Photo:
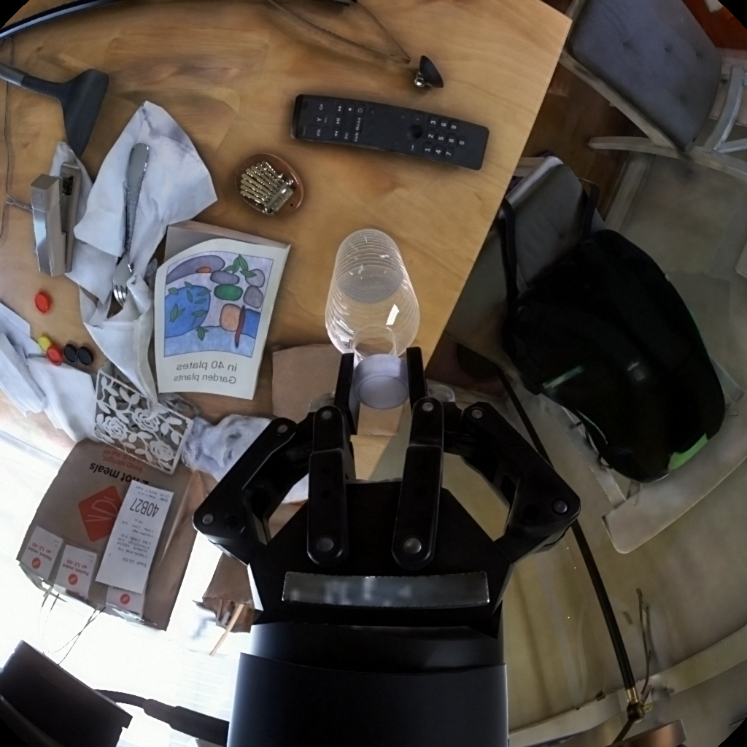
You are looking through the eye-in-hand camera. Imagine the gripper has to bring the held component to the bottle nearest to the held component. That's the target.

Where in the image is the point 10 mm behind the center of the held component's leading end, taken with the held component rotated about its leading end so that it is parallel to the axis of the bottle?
[384, 387]

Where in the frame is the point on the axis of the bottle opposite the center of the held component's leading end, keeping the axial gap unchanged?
[376, 377]

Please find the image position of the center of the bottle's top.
[374, 346]

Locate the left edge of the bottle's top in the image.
[349, 348]

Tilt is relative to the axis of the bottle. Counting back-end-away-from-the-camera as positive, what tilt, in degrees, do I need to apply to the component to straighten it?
-9 degrees

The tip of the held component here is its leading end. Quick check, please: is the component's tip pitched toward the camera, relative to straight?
Yes

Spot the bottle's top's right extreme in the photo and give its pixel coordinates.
[398, 344]

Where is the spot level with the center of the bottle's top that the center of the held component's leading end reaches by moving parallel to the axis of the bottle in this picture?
[379, 345]

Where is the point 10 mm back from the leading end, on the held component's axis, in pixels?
[382, 390]

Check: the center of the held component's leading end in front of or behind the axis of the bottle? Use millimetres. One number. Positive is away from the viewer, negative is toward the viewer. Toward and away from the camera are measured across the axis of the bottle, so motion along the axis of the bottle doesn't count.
-0.9

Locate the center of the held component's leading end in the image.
[382, 375]

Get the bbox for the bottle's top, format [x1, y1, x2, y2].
[350, 325, 398, 366]

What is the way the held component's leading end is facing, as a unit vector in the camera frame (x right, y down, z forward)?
[0.03, -0.70, 0.71]

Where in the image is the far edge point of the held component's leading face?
[384, 394]
